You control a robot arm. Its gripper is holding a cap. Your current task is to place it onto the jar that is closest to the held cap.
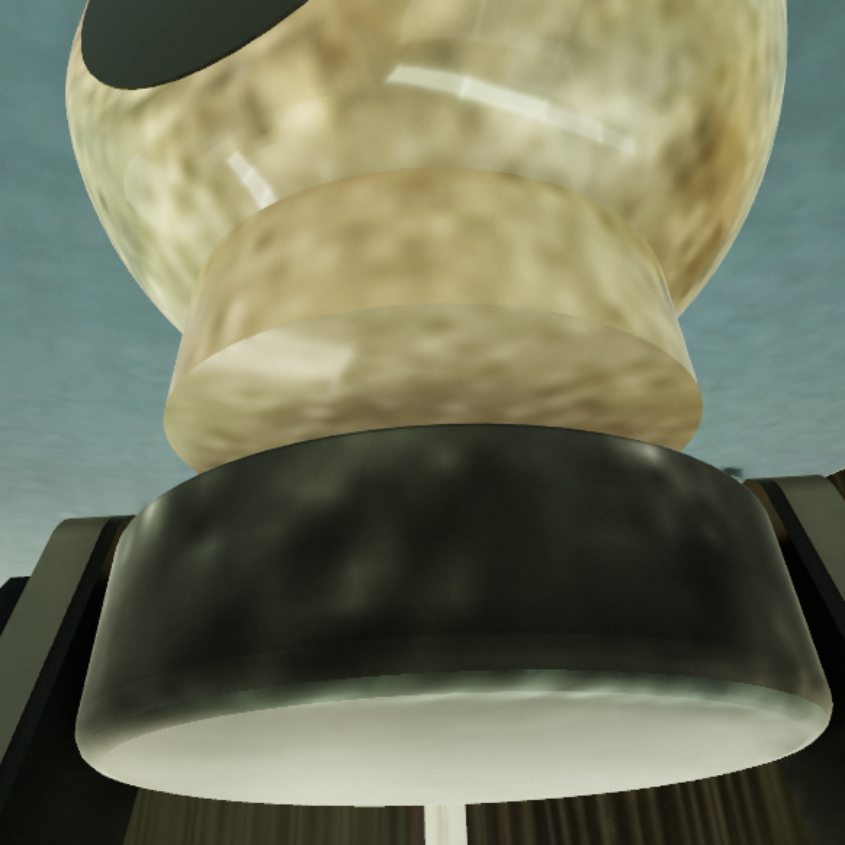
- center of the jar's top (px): (432, 446)
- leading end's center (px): (442, 582)
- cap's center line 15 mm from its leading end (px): (450, 745)
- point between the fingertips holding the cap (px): (440, 558)
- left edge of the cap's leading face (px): (135, 595)
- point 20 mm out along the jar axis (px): (439, 652)
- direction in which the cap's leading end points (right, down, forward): [-0.03, -0.79, 0.62]
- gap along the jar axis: 12.3 mm
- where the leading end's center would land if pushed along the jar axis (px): (438, 471)

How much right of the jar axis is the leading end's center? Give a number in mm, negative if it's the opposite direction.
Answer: 0.5

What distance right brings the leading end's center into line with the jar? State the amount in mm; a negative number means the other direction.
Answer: -0.5

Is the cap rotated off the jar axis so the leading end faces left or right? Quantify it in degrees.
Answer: left, 1.0 degrees

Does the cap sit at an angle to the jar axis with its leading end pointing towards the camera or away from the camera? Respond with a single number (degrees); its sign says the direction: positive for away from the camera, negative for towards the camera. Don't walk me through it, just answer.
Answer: 6.7

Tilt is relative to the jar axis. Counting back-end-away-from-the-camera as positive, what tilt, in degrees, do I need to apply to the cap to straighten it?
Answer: 6.7 degrees

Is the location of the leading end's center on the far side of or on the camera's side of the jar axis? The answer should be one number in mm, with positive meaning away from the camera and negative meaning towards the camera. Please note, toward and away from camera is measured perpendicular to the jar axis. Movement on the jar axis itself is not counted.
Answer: 7.2
